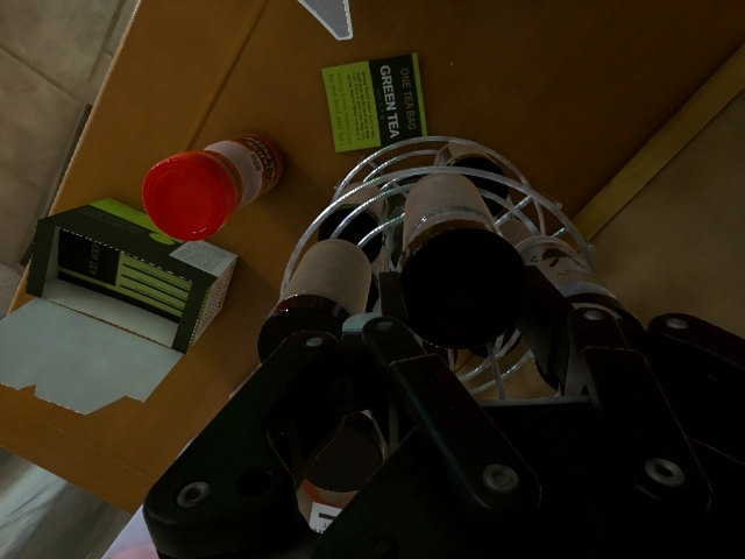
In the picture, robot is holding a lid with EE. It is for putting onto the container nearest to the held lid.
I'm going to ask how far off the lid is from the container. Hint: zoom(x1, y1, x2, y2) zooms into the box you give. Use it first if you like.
zoom(300, 140, 520, 360)
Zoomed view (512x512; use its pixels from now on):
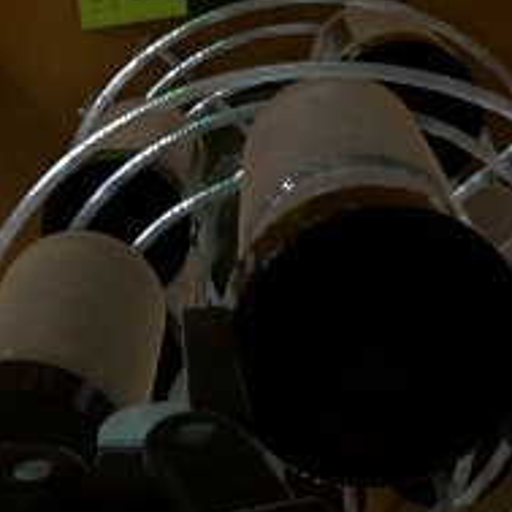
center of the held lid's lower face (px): (363, 325)
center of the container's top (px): (356, 272)
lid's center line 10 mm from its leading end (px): (375, 349)
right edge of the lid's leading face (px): (505, 289)
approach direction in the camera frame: [0.08, -0.41, 0.91]
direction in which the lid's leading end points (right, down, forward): [-0.02, -0.36, 0.93]
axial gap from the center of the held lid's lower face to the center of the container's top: 28.3 mm
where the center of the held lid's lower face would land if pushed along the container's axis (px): (349, 260)
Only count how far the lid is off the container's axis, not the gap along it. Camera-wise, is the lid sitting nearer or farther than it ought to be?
nearer
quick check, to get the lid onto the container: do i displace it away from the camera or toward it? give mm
away from the camera, 2.6 mm
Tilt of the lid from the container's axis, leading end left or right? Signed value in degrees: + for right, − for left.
-6
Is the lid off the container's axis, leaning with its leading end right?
no
